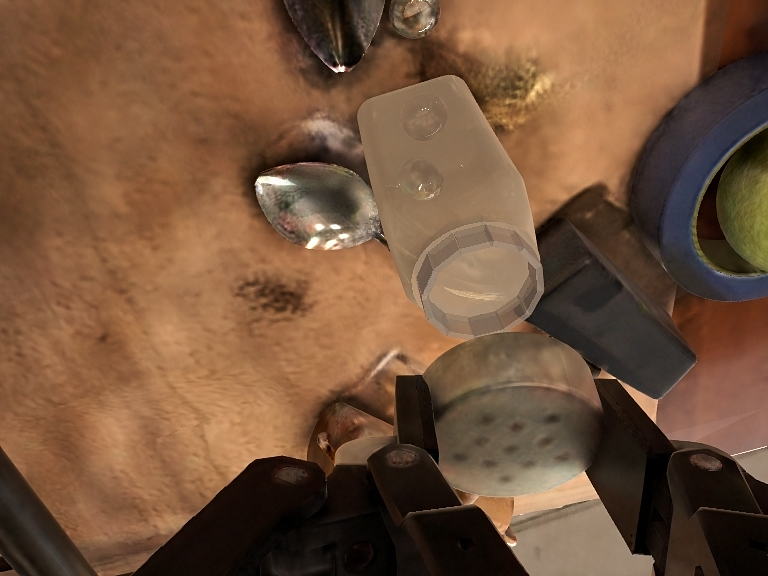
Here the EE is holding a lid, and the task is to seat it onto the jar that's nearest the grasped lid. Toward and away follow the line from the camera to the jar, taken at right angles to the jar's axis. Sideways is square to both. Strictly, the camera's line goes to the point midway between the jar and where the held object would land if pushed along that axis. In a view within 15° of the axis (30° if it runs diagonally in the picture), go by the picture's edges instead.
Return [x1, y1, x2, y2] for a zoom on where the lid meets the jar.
[250, 156, 670, 576]
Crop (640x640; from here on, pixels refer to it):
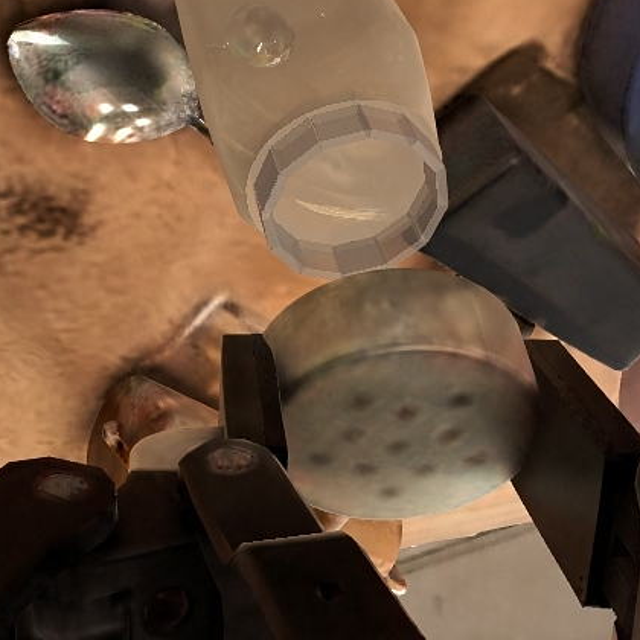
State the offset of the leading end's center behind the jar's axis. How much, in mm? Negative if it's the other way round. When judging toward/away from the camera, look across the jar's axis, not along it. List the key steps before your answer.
Leading end at (384, 360), jar at (356, 209)
Gap along the axis ≈ 40.4 mm
Pushed straight on, it lands at (324, 200)
Its miss has a component of 19.7 px toward the viewer
Scale that way ≈ 4.14 px/mm
Offset = 19.7 / 4.14 = 4.8 mm
So: -4.8
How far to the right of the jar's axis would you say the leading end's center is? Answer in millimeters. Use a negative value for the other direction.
-4.7
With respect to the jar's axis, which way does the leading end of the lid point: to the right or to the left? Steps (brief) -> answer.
Leading end at (384, 360)
10 mm back along its center line: (394, 410)
If it were straight, that would be at (403, 409)
The difference has a component of 8.9 px to the left
At about 6.87 px/mm, that's 8.9 / 6.87 = 1.3 mm
Its back end leans asin(1.3 / 10) = 7° that way, so its leading end points to the right
So: right
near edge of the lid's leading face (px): (347, 268)
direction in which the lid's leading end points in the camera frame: [-0.01, -0.63, 0.78]
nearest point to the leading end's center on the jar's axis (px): (420, 368)
